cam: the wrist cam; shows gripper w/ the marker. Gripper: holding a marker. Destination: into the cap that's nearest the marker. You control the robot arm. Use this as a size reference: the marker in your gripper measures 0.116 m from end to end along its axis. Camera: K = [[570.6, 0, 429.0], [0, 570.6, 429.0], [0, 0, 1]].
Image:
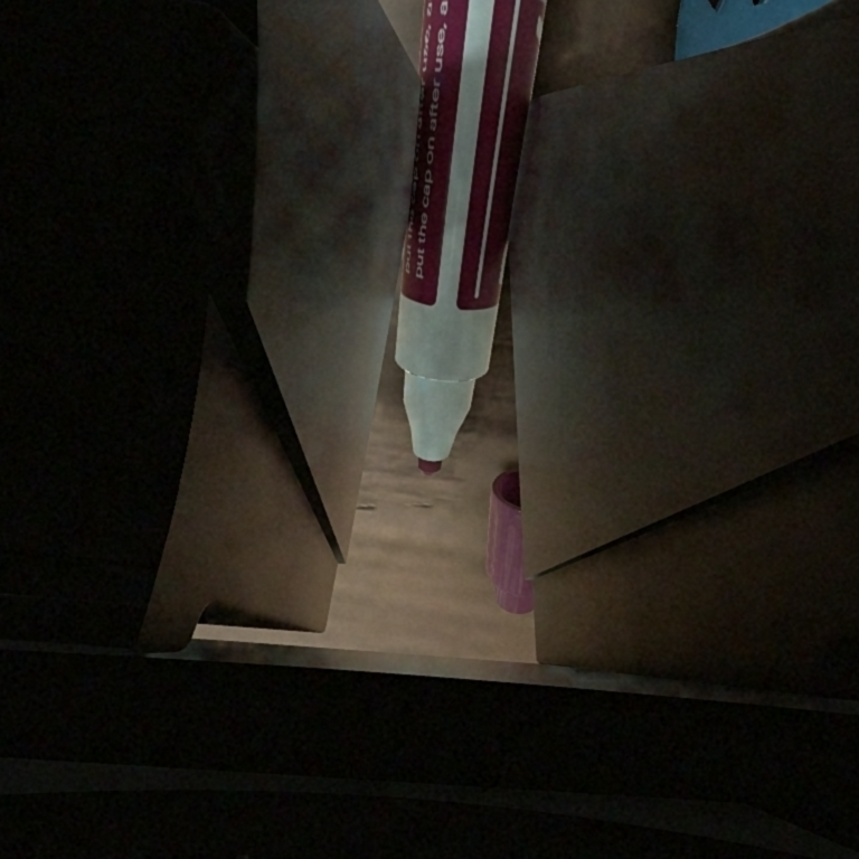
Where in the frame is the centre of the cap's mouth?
[531, 489]

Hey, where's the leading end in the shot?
[428, 472]

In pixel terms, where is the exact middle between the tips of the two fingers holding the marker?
[463, 122]

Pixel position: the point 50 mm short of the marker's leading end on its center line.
[459, 215]

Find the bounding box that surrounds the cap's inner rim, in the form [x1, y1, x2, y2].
[497, 471, 566, 510]

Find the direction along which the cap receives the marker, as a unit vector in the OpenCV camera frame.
[-0.03, 0.88, 0.48]

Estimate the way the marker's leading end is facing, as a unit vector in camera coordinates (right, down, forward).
[-0.10, 0.87, 0.48]

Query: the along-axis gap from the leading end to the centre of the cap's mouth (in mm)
3.5 mm

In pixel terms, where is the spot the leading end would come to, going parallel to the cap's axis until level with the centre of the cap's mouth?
[428, 486]

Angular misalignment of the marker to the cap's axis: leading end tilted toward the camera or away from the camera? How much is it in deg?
toward, 1 degree

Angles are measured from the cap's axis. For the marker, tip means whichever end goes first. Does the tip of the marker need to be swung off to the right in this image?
Yes.

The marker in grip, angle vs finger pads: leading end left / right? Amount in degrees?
right, 1 degree
